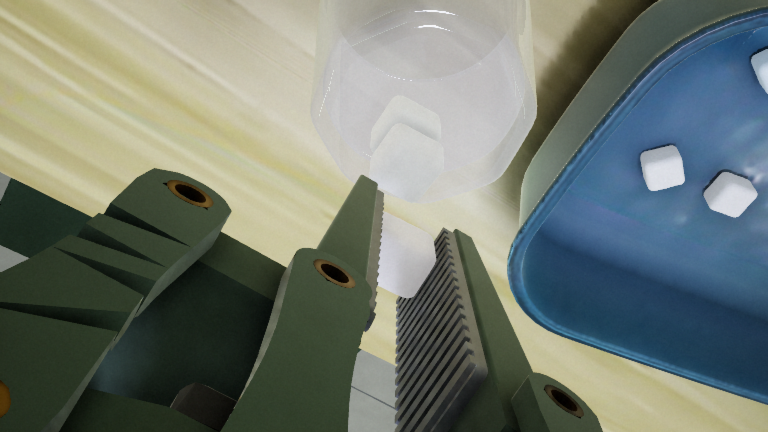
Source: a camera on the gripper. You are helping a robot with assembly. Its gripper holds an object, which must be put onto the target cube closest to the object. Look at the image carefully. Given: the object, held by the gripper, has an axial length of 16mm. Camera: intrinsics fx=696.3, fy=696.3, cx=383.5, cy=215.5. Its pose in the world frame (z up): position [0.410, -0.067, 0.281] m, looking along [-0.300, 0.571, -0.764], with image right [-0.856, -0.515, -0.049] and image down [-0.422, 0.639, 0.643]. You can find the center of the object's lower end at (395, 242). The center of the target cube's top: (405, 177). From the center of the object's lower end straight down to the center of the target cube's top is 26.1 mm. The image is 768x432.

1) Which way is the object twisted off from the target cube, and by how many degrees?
Counterclockwise, 4.6°
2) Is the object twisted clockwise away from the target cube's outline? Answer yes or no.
No
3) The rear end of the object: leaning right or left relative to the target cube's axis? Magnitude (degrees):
0.6° right
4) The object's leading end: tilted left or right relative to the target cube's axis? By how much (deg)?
0.6° left
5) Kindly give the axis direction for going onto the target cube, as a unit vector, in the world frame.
[0.00, 0.00, -1.00]
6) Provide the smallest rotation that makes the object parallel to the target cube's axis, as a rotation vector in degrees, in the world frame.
[-20, -11, 0]
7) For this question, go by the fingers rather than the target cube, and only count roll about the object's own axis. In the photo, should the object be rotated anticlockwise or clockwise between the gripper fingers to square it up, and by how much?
It should be rotated 3.1° clockwise between the fingers.
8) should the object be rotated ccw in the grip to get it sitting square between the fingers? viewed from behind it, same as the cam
no
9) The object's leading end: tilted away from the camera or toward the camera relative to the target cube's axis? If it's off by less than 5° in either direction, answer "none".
away
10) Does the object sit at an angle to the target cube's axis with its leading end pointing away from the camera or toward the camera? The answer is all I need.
away
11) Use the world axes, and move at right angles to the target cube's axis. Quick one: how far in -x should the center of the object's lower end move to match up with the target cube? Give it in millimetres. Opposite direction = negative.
2
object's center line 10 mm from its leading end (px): (394, 256)
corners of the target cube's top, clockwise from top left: (397, 145), (445, 170), (414, 207), (367, 184)
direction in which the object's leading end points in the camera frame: [0.03, -0.29, 0.96]
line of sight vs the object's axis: 19.1°
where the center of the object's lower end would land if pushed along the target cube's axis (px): (398, 176)
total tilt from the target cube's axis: 23.2°
